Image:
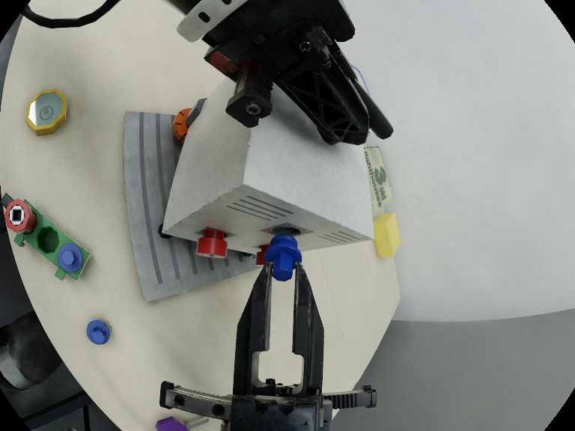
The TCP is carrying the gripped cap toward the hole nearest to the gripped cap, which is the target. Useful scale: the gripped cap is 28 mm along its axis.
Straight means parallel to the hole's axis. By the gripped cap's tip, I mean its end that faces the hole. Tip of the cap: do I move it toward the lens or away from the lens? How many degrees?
Toward the lens, 34°

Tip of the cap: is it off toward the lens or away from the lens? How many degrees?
Away from the lens, 34°
